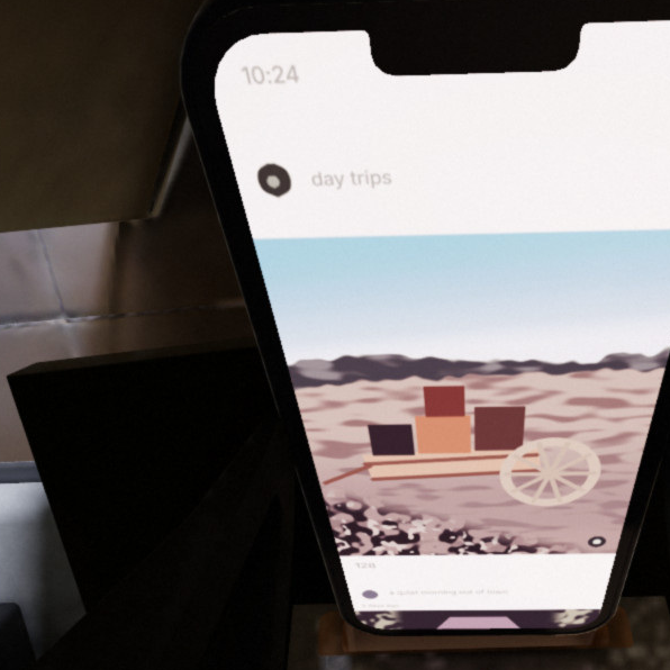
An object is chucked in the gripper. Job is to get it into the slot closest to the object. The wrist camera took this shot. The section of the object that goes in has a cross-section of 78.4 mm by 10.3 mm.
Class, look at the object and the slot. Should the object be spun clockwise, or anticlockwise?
anticlockwise
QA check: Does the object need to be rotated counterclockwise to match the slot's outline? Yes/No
Yes
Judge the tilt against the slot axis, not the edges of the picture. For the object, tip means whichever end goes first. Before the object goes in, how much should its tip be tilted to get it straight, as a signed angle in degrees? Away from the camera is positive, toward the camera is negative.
-2°
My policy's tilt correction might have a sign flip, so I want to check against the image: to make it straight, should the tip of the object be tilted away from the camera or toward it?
The tip should be tilted toward the camera.
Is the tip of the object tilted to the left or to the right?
The tip is tilted to the right.
